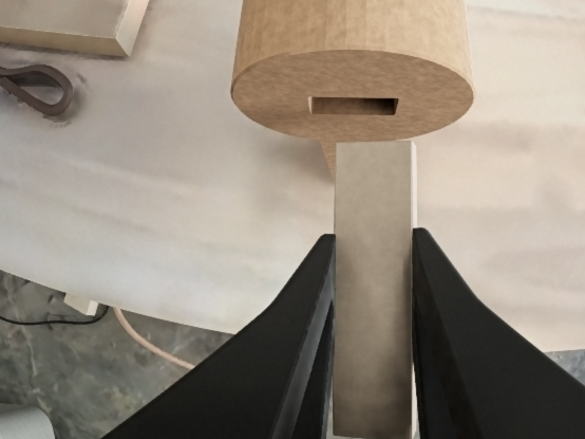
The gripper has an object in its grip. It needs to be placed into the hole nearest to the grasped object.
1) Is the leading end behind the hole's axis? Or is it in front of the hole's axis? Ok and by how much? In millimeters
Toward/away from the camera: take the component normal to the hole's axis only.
Behind, 1.9 mm
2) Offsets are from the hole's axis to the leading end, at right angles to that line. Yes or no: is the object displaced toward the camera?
No
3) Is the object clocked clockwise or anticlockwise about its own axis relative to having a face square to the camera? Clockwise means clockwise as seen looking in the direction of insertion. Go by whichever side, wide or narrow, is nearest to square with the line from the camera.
Anticlockwise
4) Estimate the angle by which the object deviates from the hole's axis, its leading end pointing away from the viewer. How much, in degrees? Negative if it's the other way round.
-7
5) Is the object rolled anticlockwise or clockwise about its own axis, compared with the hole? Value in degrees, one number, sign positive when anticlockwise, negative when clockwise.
14
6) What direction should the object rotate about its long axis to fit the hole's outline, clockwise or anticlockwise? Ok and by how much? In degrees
Clockwise, 14°
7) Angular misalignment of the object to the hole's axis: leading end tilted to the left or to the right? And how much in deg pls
Right, 1°
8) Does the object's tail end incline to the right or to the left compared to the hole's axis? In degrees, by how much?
Left, 1°
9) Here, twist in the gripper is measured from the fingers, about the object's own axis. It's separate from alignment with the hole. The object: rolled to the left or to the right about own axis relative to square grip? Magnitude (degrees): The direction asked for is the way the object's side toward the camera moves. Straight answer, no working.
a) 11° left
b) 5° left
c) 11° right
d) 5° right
a
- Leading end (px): (376, 144)
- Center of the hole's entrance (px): (353, 106)
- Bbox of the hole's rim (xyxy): [307, 96, 399, 115]
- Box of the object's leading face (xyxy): [335, 139, 416, 147]
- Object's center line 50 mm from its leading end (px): (375, 356)
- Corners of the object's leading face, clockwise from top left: (335, 141), (412, 139), (416, 145), (343, 147)
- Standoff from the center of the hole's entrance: 8.8 mm
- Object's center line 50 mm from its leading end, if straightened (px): (379, 361)
